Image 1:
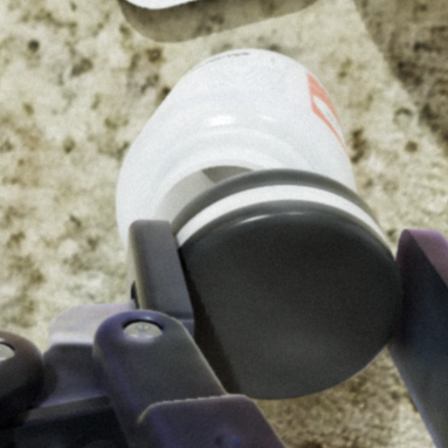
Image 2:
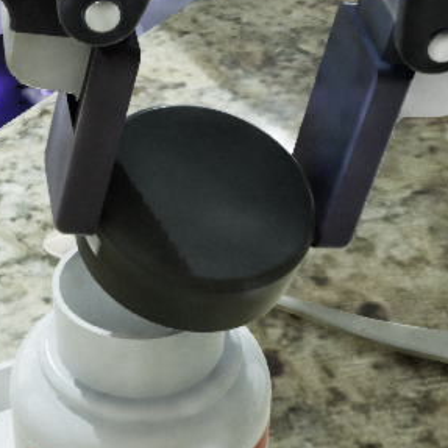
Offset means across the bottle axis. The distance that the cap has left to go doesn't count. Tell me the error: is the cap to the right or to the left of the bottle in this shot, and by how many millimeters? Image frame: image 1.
To the right, 8.2 millimeters
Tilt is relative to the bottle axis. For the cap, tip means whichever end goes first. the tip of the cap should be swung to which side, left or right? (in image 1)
right
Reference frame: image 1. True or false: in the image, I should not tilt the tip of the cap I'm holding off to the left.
True
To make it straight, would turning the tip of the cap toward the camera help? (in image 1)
No
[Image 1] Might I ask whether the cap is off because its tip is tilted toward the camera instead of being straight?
Yes
